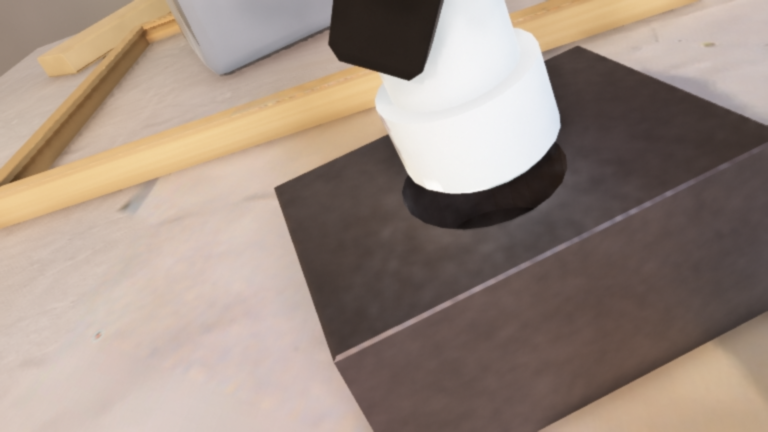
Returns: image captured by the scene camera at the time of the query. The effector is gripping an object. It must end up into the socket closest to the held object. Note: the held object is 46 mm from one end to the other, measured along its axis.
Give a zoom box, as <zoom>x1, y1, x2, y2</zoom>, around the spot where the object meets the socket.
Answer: <zoom>290, 0, 650, 360</zoom>
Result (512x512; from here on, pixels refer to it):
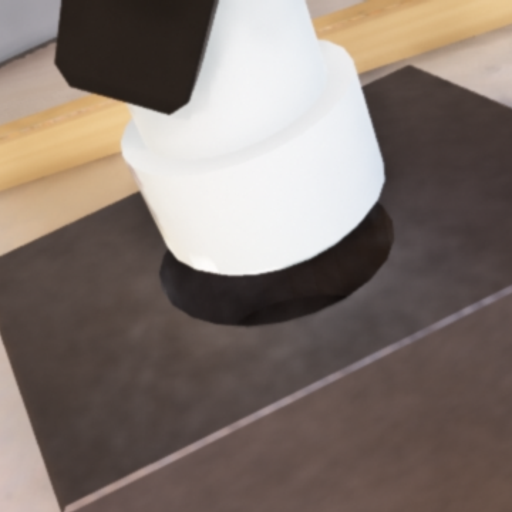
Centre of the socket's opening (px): (271, 248)
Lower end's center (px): (273, 207)
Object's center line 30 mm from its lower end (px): (210, 45)
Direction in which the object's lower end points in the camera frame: [0.40, 0.72, 0.57]
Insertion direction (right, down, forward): [0.32, 0.77, 0.56]
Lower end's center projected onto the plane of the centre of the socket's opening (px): (279, 231)
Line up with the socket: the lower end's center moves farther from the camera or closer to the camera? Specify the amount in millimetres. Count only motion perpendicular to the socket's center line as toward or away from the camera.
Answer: Closer, 4.2 mm
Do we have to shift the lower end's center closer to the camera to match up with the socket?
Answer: Yes
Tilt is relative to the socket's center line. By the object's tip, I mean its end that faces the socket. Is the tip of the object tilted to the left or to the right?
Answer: The tip is tilted to the right.
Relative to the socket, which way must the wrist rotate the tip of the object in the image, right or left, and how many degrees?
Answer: Left, 4.8 degrees
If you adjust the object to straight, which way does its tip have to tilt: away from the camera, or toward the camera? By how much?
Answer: Toward the camera, 1.7 degrees
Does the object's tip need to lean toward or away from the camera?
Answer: It needs to lean toward the camera.
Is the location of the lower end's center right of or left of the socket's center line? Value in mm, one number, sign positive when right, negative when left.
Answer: 2.0
